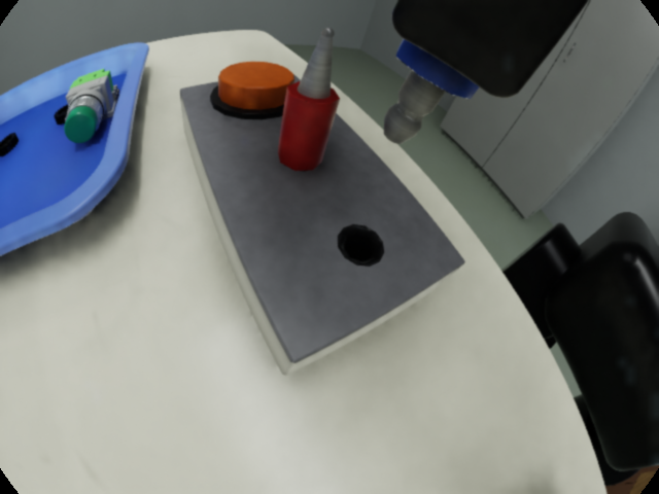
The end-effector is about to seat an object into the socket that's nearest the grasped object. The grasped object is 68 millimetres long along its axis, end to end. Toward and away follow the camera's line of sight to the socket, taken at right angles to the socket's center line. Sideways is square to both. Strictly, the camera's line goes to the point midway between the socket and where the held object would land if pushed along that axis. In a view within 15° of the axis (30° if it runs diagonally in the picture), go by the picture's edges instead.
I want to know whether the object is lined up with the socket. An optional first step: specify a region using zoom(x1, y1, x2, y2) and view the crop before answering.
zoom(270, 20, 560, 310)
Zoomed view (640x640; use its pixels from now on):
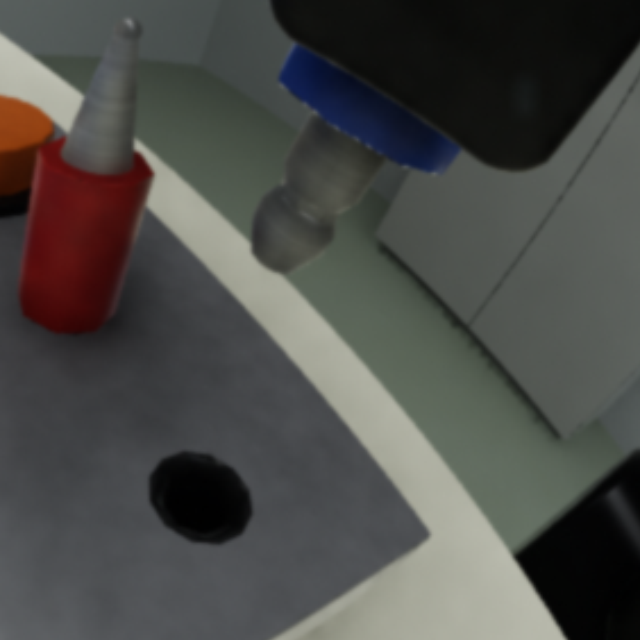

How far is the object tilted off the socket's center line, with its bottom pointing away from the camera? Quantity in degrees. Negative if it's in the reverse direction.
0.4

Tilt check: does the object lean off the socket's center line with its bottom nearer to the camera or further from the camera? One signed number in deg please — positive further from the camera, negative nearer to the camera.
0.4

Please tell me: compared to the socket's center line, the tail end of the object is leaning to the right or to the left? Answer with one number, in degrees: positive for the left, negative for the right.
-5.9

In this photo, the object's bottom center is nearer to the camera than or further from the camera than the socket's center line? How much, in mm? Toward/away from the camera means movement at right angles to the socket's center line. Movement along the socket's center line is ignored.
Further, 3.8 mm

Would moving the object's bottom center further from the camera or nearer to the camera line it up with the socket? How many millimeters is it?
Nearer, 3.8 mm
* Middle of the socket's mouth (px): (201, 495)
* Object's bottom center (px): (271, 259)
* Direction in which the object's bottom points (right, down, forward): [-0.31, 0.48, 0.82]
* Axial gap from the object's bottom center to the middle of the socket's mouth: 35.0 mm
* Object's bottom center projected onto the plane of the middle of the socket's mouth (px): (176, 459)
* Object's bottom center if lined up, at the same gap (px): (312, 301)
